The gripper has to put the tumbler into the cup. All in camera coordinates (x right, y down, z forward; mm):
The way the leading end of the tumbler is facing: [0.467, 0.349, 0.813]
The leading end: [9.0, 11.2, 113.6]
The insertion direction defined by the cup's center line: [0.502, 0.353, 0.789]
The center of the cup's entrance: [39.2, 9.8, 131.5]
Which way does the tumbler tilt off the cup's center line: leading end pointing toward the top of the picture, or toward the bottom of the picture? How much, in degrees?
1° up

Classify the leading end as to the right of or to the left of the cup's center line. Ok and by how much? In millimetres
18.2 mm left

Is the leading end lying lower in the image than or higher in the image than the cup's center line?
Lower

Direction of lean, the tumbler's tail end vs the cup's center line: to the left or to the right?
Right
